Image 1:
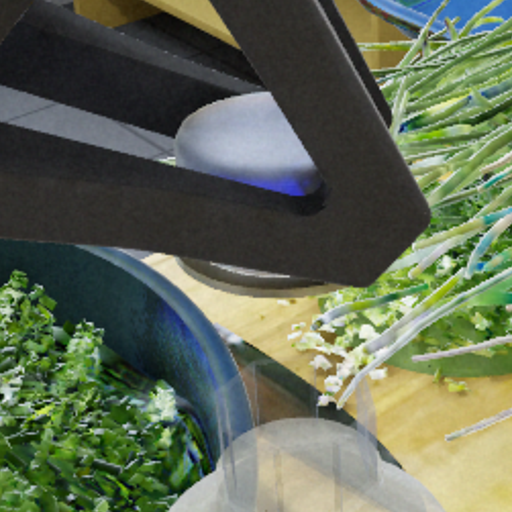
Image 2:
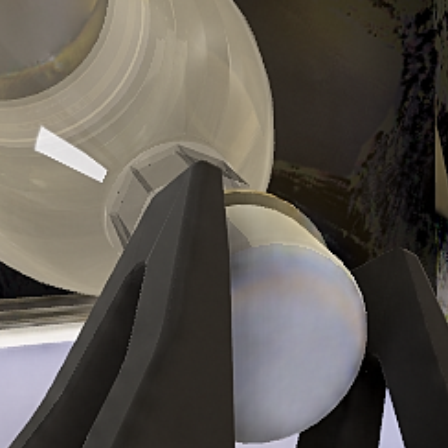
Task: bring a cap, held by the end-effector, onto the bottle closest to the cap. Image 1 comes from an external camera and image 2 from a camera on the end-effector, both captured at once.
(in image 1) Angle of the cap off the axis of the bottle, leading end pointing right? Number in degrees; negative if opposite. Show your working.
Leading end at [284, 242]
10 mm back along its center line: [282, 180]
If it were straight, that would be at [281, 182]
The difference has a component of 1.1 px right
At about 7.02 px/mm, that's 1.1 / 7.02 = 0.2 mm
Its rear end leans asin(0.2 / 10) = 1° that way, so its leading end points left
Final answer: -1

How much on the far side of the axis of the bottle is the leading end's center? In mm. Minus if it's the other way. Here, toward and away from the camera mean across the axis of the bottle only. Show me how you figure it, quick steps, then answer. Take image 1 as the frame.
Image 1: leading end at [284, 242], bottle at [294, 401]
Image 2: leading end at [229, 293], bottle at [198, 238]
Let g be the gap along the axis, d the offset away from image 1's camera, and s the offset to the right in image 1
s ≈ 0.0 mm
In image 1 it looks 23.4 mm out along the axis: 0.78 g + 0.62 d = 23.4
In image 2 it looks 9.3 mm out along the axis: 0.48 g - 0.81 d - 0.34 s = 9.3
Solving: g = 26.6 mm, d = 4.3 mm
Final answer: 4.3

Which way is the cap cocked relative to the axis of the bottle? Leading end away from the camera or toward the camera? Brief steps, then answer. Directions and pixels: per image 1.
If it were straight, the cap would be seen about 58° from end-on
It's seen about 62° from end-on
Its rear end leans 62 - 58 = 4° away from the camera, so its leading end points toward the camera
Final answer: Toward

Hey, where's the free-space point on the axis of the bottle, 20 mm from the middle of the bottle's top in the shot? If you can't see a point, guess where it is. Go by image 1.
[288, 294]

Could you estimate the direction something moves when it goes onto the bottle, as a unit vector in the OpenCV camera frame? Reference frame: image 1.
[0.00, 0.81, 0.59]

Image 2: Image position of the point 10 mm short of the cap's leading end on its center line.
[249, 321]

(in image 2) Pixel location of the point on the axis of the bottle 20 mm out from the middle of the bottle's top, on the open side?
[236, 285]

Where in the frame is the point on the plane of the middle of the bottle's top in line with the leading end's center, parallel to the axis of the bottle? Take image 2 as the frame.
[178, 228]

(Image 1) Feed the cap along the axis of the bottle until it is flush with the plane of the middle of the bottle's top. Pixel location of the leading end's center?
[293, 385]
